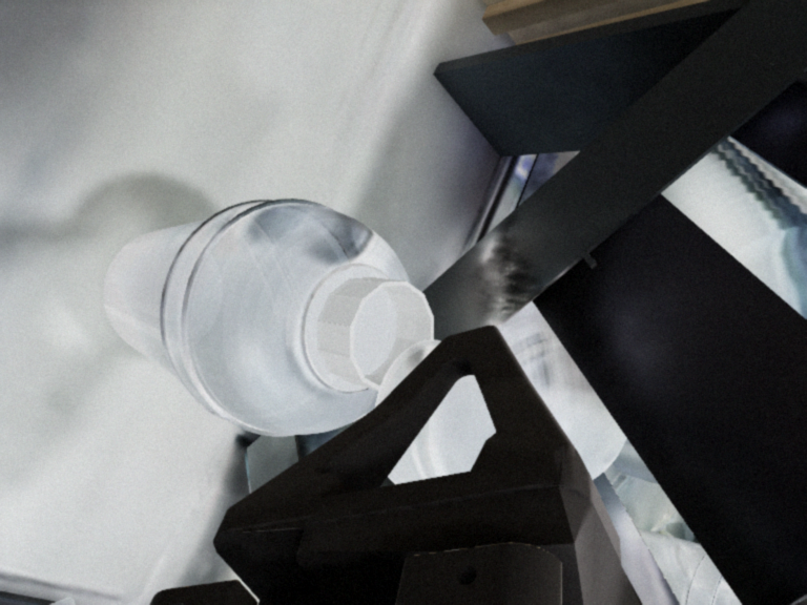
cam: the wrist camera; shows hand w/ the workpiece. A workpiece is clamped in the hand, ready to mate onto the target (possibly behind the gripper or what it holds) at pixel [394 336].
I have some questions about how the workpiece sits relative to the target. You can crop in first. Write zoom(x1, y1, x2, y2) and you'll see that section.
zoom(210, 145, 670, 605)
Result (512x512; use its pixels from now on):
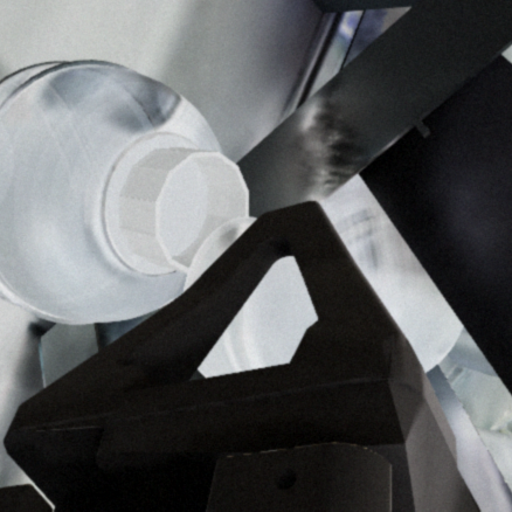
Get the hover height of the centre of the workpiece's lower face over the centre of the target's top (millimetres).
30.1 mm
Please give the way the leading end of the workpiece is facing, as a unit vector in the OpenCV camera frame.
[-0.71, -0.03, 0.70]
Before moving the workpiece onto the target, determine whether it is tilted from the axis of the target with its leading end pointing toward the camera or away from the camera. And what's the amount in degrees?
Toward, 3°
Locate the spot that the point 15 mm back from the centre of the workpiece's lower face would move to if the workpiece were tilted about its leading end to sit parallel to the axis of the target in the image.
(286, 314)
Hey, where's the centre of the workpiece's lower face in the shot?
(243, 300)
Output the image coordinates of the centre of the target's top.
(204, 212)
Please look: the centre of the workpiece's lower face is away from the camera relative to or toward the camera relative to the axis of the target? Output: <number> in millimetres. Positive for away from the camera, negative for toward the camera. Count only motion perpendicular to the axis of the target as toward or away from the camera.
-6.8
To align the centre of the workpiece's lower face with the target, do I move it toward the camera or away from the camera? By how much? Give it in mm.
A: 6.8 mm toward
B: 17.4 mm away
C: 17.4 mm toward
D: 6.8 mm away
D
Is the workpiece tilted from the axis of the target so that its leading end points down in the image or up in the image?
Down
